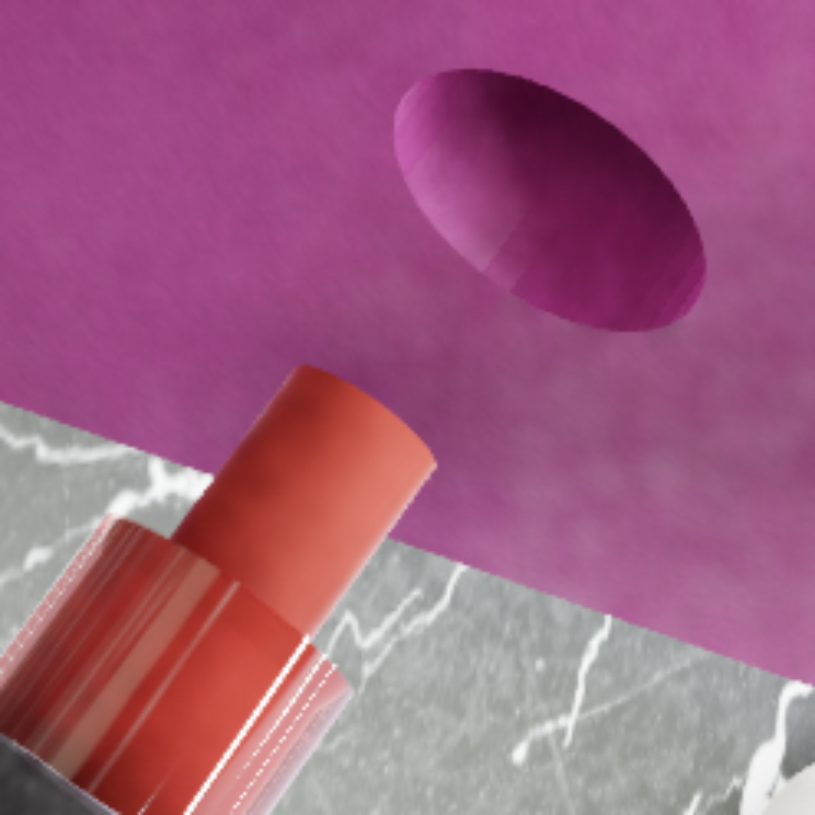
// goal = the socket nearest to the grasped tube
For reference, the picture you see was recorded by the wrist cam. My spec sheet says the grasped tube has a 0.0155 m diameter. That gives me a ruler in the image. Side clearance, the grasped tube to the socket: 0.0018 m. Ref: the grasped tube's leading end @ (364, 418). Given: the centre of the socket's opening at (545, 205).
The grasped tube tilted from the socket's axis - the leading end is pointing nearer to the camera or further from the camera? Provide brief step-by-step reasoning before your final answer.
If it were straight, the grasped tube would be seen about 63° from end-on
It's seen about 76° from end-on
Its back end leans 76 - 63 = 13° further from the camera, so its leading end points nearer to the camera
Final answer: nearer
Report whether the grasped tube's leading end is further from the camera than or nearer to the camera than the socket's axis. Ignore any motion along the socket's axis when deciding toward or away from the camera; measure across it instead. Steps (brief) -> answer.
Leading end at (364, 418), socket at (545, 205)
Gap along the axis ≈ 15.1 mm
Pushed straight in, it lands at (509, 220)
Its miss has a component of 33.7 px further from the camera
Scale that way ≈ 9.99 px/mm
Offset = 33.7 / 9.99 = 3.4 mm
Final answer: further
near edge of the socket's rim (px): (608, 120)
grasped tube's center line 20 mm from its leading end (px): (137, 731)
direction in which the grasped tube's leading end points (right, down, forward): [0.57, -0.78, 0.26]
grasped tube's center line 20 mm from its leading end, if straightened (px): (147, 715)
